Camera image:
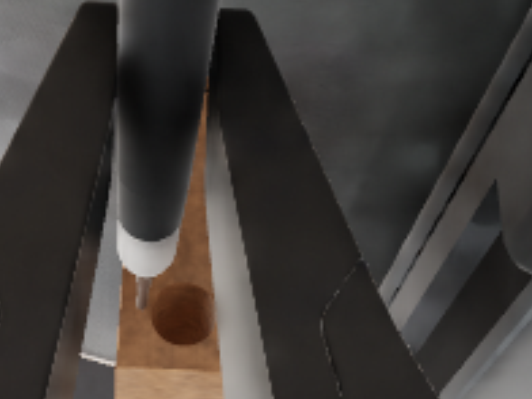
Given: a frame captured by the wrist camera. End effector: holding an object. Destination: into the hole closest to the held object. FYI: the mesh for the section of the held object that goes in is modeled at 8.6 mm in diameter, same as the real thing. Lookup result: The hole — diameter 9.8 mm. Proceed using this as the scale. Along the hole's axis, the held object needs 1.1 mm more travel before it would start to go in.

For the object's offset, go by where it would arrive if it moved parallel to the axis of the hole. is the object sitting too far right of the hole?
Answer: no
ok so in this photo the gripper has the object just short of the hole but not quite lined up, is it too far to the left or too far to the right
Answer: too far to the left
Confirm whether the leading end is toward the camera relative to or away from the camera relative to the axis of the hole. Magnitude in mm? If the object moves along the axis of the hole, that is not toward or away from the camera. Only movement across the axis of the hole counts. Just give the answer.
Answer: 0.4 mm toward
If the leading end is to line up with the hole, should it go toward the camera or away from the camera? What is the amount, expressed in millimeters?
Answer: 0.4 mm away
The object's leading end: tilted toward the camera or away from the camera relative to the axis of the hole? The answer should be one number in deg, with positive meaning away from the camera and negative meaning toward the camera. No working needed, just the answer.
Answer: -5
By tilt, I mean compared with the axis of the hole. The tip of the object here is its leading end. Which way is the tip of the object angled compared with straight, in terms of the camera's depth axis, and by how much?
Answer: Toward the camera, 5°
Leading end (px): [141, 310]
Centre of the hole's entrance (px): [183, 313]
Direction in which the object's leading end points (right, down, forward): [-0.09, 0.54, 0.83]
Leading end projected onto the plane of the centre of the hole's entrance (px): [141, 313]
